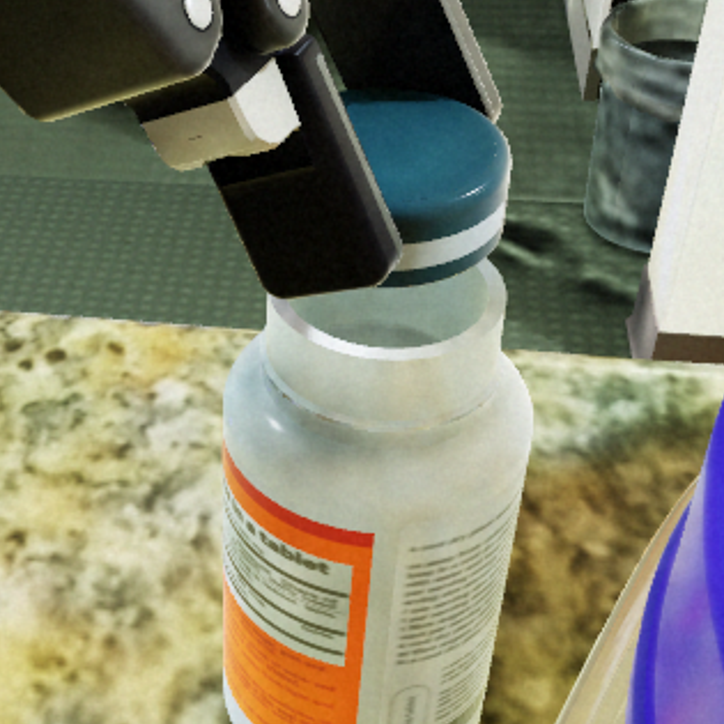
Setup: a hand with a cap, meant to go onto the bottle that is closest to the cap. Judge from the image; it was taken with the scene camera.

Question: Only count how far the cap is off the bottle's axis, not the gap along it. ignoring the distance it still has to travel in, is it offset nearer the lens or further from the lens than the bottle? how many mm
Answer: further from the lens, 11.3 mm
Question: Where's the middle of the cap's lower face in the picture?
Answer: (375, 218)
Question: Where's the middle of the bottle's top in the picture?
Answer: (384, 286)
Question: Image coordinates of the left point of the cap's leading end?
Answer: (254, 213)
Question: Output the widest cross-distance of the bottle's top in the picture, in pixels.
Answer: 239 px
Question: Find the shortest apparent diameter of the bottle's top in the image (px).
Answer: 137 px
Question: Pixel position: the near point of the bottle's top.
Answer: (379, 359)
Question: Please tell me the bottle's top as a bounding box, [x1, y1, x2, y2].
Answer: [267, 222, 506, 359]
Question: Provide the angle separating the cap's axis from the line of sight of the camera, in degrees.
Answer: 57 deg
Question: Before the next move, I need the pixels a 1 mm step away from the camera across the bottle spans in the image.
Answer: 3.8
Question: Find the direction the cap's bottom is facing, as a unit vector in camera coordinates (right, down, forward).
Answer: [0.10, 0.80, 0.60]
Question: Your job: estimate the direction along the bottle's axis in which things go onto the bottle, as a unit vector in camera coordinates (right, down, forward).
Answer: [0.09, 0.80, 0.60]
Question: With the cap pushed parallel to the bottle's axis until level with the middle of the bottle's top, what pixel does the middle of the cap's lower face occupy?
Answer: (373, 244)
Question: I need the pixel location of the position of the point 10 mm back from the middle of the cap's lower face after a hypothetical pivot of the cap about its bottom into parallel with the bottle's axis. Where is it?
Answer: (380, 165)
